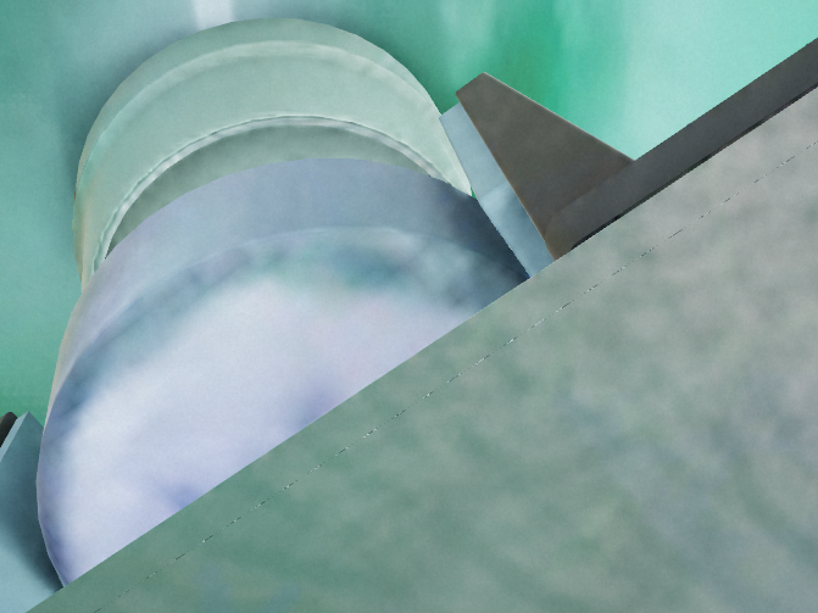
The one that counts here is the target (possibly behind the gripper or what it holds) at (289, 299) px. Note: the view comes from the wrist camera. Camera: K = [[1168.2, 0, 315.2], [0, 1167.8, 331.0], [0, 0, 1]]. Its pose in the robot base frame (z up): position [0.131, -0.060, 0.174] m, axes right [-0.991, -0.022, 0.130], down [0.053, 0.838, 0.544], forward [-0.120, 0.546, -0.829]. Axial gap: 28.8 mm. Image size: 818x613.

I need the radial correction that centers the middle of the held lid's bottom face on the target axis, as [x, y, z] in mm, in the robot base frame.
[0.2, 3.1, 0.0]
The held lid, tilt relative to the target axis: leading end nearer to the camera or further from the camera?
further
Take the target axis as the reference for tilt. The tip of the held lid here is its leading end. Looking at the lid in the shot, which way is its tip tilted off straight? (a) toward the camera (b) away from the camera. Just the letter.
b
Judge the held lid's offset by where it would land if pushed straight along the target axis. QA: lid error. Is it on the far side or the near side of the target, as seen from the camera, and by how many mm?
Near side, 3.0 mm
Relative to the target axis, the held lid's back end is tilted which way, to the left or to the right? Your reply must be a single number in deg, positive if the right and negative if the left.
-1
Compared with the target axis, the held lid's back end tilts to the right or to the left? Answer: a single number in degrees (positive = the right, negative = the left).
-1
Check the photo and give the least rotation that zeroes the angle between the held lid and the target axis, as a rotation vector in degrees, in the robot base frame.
[-4, -2, 0]
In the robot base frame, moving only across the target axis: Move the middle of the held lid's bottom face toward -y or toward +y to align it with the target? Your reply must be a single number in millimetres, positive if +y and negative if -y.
3.1
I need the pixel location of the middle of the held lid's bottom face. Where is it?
[318, 402]
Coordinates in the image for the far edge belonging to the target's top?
[323, 454]
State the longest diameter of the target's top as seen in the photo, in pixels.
411 px
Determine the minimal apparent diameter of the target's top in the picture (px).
349 px
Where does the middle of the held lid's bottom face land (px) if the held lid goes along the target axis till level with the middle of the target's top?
[291, 280]
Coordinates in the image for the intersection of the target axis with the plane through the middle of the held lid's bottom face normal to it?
[316, 422]
